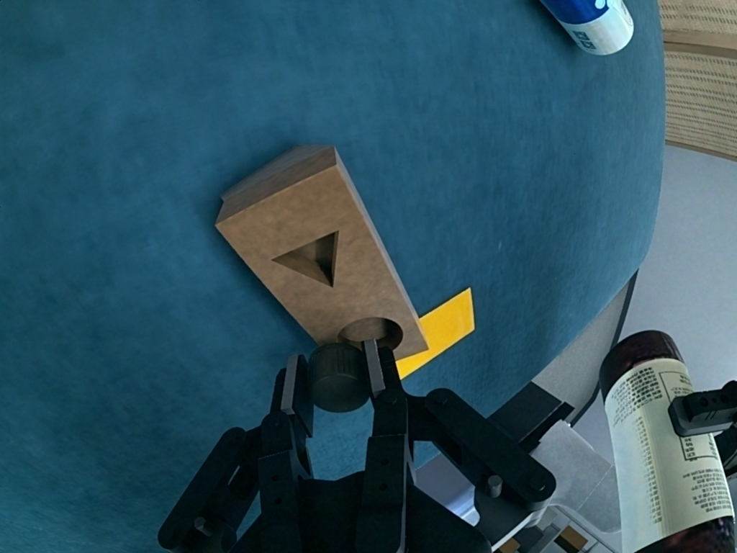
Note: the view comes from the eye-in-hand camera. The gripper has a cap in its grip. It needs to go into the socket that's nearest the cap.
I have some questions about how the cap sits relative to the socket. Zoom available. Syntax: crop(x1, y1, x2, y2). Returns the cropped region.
crop(240, 270, 460, 490)
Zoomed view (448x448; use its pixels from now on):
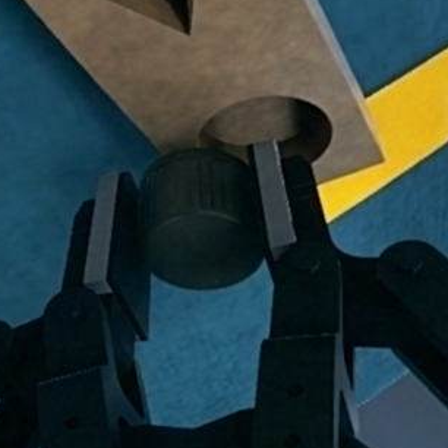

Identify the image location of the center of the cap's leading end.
(199, 193)

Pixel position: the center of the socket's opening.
(265, 141)

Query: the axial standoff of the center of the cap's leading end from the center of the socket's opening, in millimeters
12.2 mm

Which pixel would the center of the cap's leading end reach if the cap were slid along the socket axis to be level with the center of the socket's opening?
(196, 152)

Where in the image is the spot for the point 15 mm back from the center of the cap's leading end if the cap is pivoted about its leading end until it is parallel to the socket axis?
(205, 246)

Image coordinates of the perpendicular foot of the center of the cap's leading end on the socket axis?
(272, 181)

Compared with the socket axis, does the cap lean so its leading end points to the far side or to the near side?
far side

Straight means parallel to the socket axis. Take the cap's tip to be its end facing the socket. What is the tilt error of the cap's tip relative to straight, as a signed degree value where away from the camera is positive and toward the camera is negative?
+11°

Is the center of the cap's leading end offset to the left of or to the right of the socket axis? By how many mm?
left, 17.9 mm
